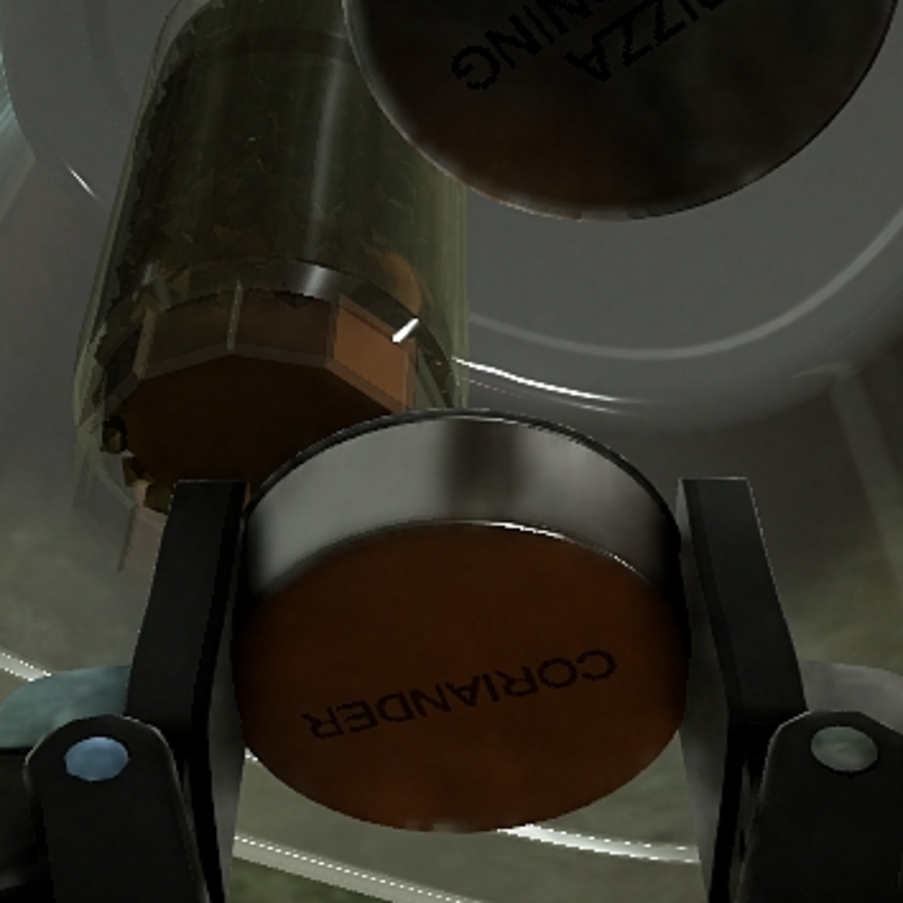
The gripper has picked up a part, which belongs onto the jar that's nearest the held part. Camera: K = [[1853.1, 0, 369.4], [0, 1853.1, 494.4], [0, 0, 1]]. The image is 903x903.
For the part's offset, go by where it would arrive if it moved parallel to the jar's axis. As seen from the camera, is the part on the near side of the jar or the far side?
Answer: far
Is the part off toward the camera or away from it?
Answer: away
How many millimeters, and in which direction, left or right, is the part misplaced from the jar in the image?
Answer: 19.7 mm, right
